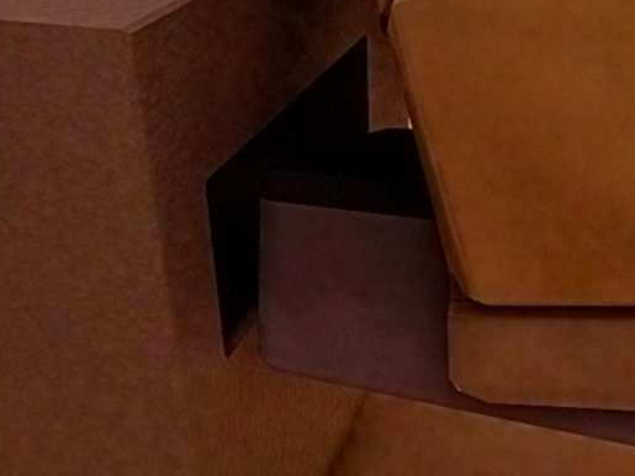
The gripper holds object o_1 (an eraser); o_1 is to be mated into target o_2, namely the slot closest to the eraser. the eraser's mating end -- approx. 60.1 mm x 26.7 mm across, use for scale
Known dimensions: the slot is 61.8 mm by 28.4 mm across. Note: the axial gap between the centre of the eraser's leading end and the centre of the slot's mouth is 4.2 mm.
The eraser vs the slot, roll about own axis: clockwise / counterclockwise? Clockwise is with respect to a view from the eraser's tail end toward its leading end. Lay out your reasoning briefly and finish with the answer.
Across its leading end, its midline runs from (323, 305) to (328, 143)
Matched to the slot, that would run from (332, 294) to (319, 150)
So it's rolled about 18° clockwise
Final answer: Clockwise
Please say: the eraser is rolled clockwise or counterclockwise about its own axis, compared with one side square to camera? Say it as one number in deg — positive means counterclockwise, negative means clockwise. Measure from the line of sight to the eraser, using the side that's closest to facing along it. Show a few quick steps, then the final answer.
Across its leading end, its midline runs from (323, 305) to (328, 143)
Square to the camera, that would run from (316, 308) to (335, 143)
So it's rolled about 14° counterclockwise
Final answer: 14
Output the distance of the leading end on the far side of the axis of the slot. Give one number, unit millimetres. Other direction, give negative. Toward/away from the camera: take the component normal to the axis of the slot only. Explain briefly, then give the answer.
Leading end at (326, 225), slot at (306, 174)
Gap along the axis ≈ 4.2 mm
Pushed straight in, it lands at (302, 221)
Its miss has a component of 3.6 px away from the camera
Scale that way ≈ 2.26 px/mm
Offset = 3.6 / 2.26 = 1.6 mm
Final answer: 1.6
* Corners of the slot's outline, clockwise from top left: (204, 181), (366, 33), (370, 169), (225, 362)
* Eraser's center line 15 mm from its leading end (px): (416, 236)
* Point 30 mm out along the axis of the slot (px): (491, 201)
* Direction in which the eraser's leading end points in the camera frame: [-0.92, -0.06, 0.39]
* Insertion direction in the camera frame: [-0.91, -0.11, 0.40]
